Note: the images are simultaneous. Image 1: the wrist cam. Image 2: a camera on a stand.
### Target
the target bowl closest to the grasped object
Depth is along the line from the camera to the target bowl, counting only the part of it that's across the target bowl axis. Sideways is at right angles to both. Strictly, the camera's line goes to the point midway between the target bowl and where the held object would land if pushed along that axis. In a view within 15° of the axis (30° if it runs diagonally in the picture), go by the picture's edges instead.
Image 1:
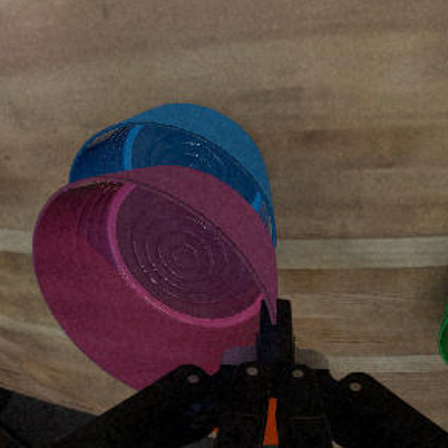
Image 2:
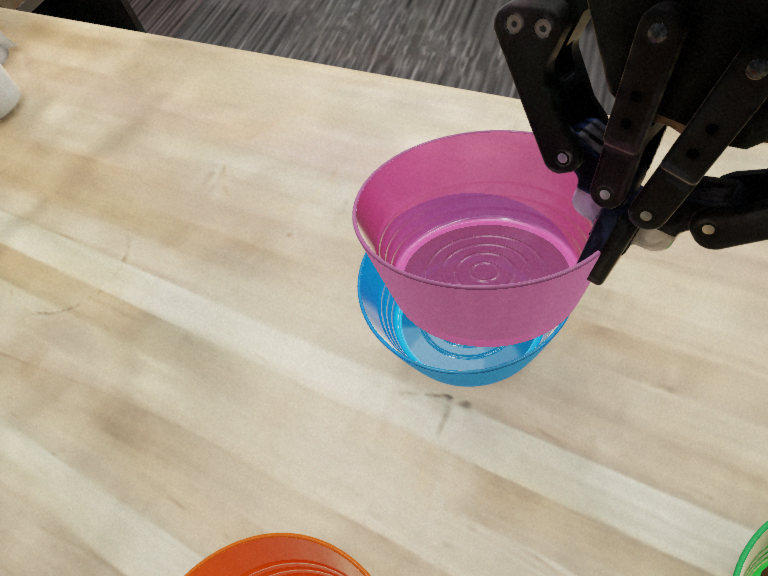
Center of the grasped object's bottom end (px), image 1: [187, 252]
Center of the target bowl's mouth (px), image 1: [166, 223]
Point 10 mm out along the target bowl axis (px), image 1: [159, 236]
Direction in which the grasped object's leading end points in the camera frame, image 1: [0.22, -0.33, 0.92]
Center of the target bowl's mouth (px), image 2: [464, 273]
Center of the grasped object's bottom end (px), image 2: [484, 277]
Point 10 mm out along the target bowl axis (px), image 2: [463, 262]
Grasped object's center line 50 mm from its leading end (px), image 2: [483, 195]
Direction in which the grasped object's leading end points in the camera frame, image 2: [0.14, 0.72, 0.68]
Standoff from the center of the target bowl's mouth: 1.39 cm
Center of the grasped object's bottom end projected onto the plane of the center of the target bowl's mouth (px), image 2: [485, 291]
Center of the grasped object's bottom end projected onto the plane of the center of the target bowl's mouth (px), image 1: [195, 234]
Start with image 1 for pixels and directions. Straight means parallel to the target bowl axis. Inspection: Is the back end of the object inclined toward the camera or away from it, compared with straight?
The back end is inclined 7° toward the camera.
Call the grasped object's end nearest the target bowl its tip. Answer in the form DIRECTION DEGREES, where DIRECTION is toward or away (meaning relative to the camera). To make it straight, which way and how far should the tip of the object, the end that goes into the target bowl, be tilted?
toward 7
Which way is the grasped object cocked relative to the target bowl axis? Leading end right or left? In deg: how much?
Right, 10°
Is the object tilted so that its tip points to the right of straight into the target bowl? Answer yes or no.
yes
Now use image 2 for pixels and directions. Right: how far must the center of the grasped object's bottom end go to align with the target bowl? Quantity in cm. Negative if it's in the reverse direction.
-1.03
